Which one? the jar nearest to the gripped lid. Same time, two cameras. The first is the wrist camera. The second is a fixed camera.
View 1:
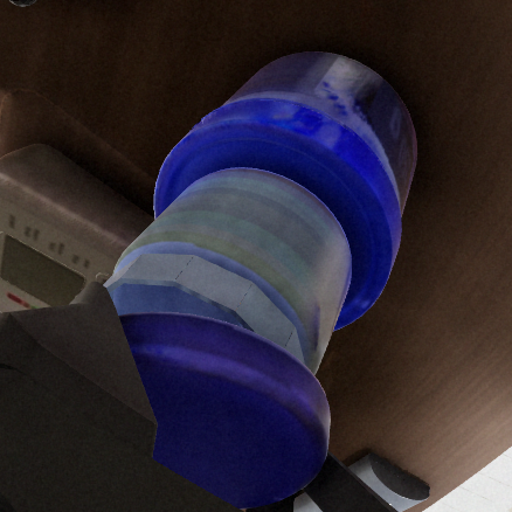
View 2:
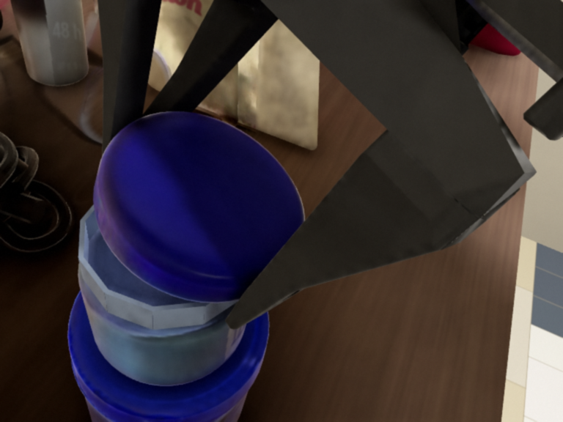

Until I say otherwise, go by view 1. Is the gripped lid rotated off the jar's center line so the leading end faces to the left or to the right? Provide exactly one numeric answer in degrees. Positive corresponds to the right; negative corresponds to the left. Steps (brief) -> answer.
Leading end at (194, 400)
10 mm back along its center line: (185, 437)
If it were straight, that would be at (173, 433)
The difference has a component of 11.6 px to the right
At about 4.78 px/mm, that's 11.6 / 4.78 = 2.4 mm
Its rear end leans asin(2.4 / 10) = 14° that way, so its leading end points to the left
Answer: -14

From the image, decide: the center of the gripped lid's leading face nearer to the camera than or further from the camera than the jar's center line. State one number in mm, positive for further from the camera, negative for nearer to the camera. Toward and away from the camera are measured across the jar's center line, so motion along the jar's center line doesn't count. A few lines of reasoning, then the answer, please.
View 1: leading end at (194, 400), jar at (182, 368)
View 2: leading end at (198, 215), jar at (171, 233)
Let g be the gap along the axis, d the offset away from view 1's camera, and s the offset to the right in view 1
s ≈ 6.3 mm
In view 1 it looks 4.4 mm out along the axis: 0.82 g + 0.58 d - 0.02 s = 4.4
In view 2 it looks 5.3 mm out along the axis: 0.63 g - 0.65 d - 0.43 s = 5.3
Solving: g = 8.4 mm, d = -4.1 mm
Answer: -4.1

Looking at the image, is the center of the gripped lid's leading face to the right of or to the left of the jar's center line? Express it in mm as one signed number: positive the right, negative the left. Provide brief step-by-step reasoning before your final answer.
Leading end at (194, 400), jar at (182, 368)
Gap along the axis ≈ 8.4 mm
Pushed straight on, it lands at (211, 374)
Its miss has a component of 27.4 px to the right
Scale that way ≈ 4.34 px/mm
Offset = 27.4 / 4.34 = 6.3 mm
Answer: 6.3
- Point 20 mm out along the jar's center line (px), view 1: (139, 430)
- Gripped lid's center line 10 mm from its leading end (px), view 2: (209, 194)
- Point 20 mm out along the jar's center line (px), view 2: (172, 186)
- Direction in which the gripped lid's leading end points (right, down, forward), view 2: [-0.41, 0.59, 0.70]
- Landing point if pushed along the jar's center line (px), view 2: (197, 233)

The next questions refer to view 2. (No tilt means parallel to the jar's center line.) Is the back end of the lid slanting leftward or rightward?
It slants rightward.

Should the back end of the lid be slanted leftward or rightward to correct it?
It should be slanted leftward.
